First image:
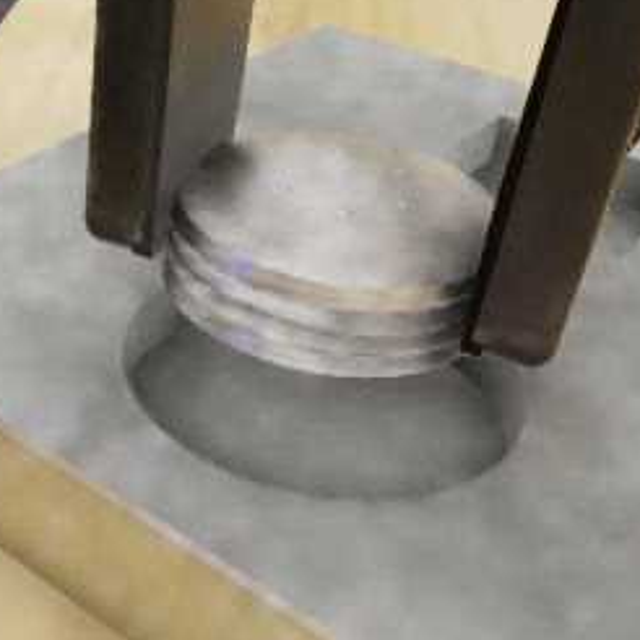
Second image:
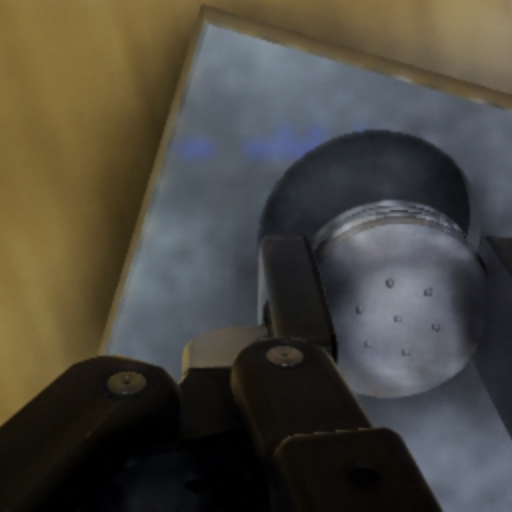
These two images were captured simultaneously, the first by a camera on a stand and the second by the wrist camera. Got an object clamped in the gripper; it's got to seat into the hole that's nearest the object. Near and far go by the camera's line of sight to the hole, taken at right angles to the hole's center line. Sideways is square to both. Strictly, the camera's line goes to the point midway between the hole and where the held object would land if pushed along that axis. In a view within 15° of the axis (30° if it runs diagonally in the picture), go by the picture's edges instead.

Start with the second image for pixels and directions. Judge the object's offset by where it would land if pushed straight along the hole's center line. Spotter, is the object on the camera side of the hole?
No
